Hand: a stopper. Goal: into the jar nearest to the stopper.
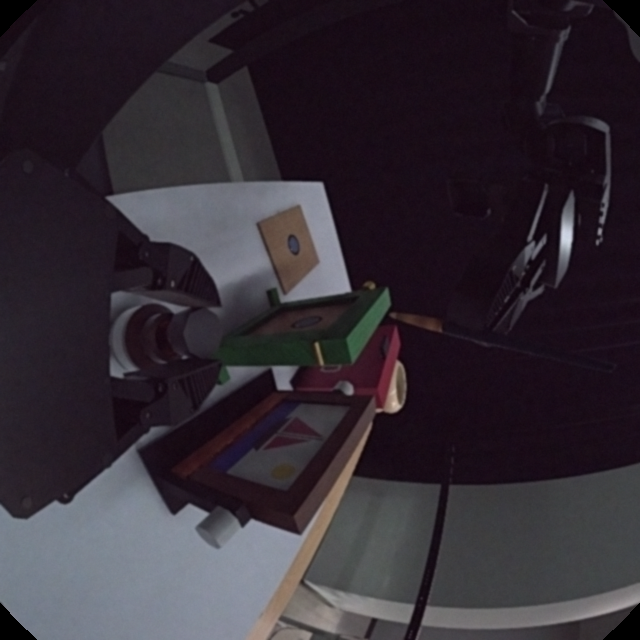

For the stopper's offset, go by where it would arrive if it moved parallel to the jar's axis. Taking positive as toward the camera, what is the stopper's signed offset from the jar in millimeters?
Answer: -5.1 mm
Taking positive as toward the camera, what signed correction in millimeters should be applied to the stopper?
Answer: +5.1 mm
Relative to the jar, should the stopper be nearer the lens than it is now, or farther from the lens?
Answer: Nearer
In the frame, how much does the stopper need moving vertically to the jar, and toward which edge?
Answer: 2.5 mm, toward the bottom edge
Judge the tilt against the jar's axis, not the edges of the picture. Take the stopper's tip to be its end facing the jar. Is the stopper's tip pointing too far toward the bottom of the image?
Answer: No
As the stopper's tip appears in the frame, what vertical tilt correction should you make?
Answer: Tip tilted down
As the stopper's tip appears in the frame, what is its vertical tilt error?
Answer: Tip tilted up
